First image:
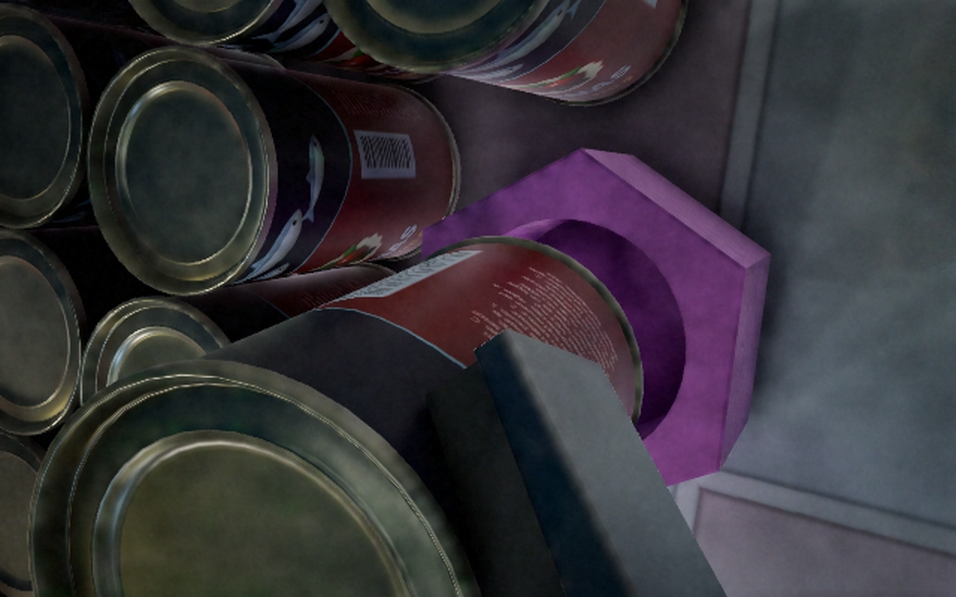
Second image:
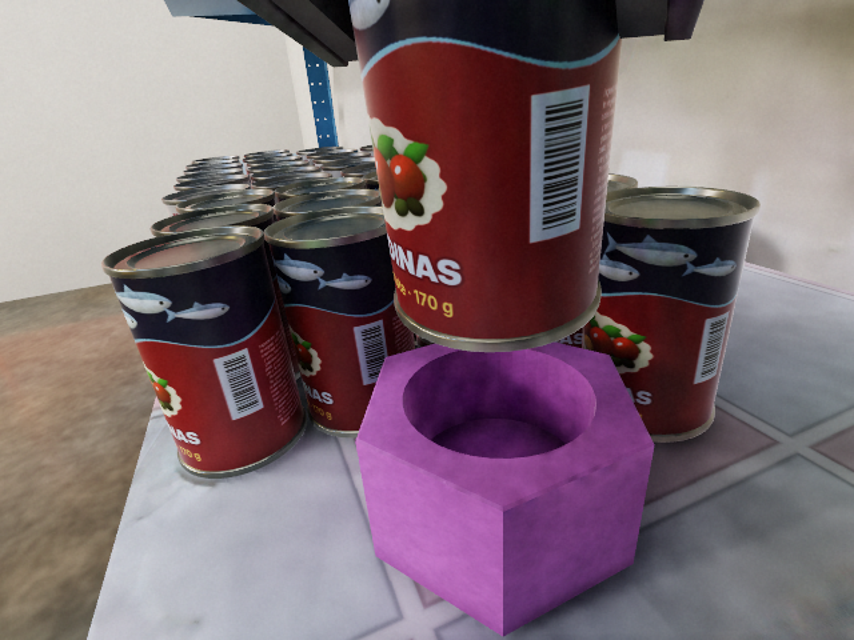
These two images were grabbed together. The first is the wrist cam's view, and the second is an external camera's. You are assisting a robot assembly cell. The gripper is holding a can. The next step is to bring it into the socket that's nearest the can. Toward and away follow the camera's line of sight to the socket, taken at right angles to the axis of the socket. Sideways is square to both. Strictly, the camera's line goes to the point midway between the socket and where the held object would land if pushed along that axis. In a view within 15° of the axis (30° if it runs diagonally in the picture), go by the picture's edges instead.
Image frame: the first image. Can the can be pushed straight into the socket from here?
No. Tilt the can's back end 7° toward the top of the picture, pivoting on its leading end. Then slide it straight in.
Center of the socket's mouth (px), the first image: x=560, y=343
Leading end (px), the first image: x=504, y=372
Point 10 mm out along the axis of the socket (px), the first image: x=545, y=350
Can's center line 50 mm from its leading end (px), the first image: x=393, y=474
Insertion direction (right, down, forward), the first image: [0.43, -0.12, 0.90]
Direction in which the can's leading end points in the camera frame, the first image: [0.35, -0.21, 0.91]
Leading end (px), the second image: x=494, y=293
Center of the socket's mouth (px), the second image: x=496, y=392
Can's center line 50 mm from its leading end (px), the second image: x=487, y=92
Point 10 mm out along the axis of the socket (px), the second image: x=496, y=364
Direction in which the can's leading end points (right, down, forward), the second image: [0.11, 0.84, 0.54]
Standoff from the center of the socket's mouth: 32.9 mm
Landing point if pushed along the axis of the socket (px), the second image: x=495, y=392
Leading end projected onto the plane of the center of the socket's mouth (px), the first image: x=561, y=345

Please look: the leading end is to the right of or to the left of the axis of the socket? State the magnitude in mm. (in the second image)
Left, 0.3 mm

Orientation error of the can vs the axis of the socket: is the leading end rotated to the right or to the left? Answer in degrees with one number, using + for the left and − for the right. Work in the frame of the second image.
-1

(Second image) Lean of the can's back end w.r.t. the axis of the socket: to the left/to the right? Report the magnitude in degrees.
Left, 1°
